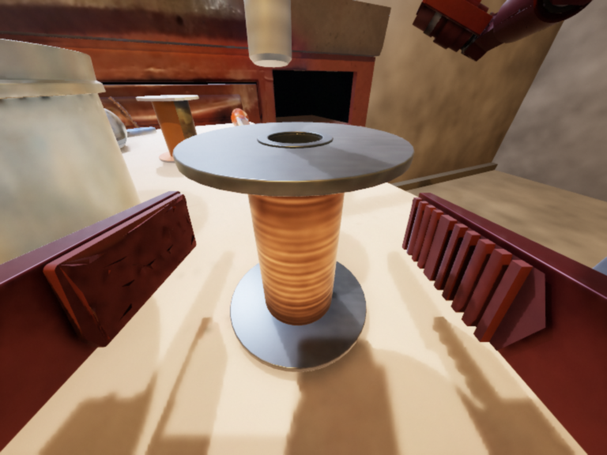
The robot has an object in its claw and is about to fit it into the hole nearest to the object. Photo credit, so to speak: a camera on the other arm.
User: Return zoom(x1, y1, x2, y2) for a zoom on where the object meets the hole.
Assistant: zoom(180, 0, 400, 220)
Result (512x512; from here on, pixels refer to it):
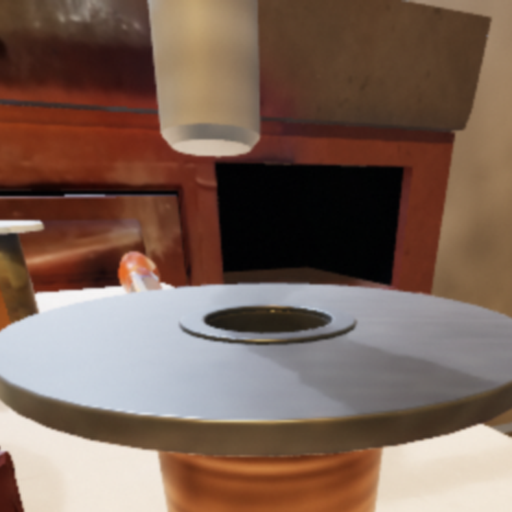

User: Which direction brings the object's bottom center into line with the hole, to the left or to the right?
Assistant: Right

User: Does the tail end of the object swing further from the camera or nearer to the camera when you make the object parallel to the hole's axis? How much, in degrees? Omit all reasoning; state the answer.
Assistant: 7° nearer

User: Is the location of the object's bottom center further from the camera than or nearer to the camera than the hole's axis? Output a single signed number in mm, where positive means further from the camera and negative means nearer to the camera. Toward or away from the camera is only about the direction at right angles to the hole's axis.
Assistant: 8

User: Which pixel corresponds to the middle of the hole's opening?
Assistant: [268, 317]

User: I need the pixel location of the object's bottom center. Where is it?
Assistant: [212, 148]

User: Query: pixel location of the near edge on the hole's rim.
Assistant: [271, 333]

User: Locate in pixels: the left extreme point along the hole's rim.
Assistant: [203, 318]

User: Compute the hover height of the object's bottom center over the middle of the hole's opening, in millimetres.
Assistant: 15

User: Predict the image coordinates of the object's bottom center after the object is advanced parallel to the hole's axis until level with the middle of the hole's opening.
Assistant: [222, 304]

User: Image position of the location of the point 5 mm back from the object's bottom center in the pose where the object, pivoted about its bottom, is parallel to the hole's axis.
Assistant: [207, 83]
